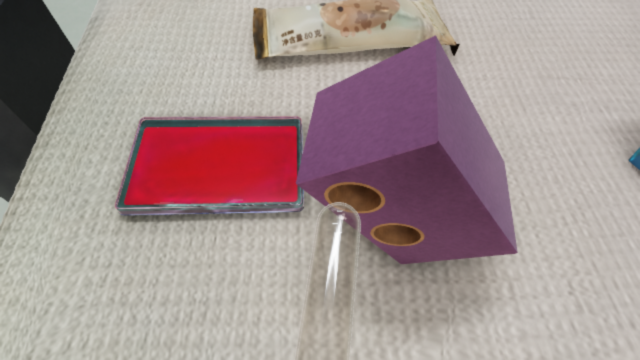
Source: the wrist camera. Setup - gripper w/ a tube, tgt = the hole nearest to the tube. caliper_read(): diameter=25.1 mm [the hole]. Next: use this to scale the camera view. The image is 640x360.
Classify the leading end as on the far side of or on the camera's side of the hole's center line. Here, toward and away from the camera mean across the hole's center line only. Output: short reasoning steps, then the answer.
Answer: Leading end at (341, 205), hole at (354, 198)
Gap along the axis ≈ 5.4 mm
Pushed straight in, it lands at (342, 195)
Its miss has a component of 1.8 px towards the camera
Scale that way ≈ 1.06 px/mm
Offset = 1.8 / 1.06 = 1.7 mm
So: camera's side
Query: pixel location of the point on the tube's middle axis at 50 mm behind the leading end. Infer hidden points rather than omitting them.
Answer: (327, 317)
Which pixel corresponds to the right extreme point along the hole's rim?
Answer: (380, 202)
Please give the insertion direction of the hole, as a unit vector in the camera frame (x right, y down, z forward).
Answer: [0.16, -0.83, 0.53]
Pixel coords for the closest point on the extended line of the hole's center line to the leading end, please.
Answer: (353, 208)
